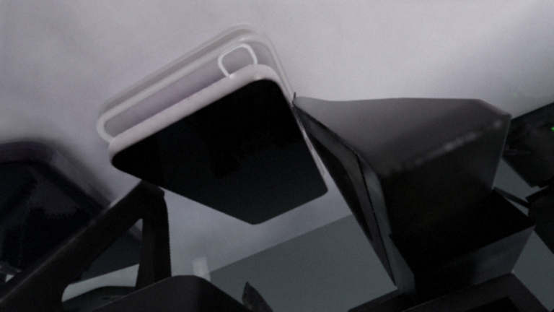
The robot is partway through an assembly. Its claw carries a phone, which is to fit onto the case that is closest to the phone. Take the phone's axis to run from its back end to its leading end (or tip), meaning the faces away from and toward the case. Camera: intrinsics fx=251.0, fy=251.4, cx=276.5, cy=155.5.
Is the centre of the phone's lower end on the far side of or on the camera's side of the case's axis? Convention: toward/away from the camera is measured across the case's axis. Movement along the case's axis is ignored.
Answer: Far side

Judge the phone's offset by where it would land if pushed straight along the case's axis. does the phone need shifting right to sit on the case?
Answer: yes

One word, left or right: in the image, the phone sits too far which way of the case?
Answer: left

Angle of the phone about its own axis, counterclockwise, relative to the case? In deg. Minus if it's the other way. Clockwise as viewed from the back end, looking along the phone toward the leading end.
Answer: 0

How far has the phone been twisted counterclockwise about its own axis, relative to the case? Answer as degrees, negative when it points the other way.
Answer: 0

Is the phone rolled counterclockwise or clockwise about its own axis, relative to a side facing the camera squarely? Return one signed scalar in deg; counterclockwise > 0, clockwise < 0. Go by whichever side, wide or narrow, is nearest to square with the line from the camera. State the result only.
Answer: 14

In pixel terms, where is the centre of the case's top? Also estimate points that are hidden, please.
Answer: (254, 163)

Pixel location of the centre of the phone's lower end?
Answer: (255, 170)

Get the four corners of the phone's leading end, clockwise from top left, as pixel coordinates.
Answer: (98, 142), (265, 52), (325, 183), (252, 216)

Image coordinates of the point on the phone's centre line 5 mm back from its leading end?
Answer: (258, 177)

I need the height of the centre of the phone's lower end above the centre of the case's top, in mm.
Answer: 3

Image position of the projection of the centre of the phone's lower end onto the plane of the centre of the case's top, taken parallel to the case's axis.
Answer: (254, 166)

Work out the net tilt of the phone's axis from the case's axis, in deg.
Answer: 1
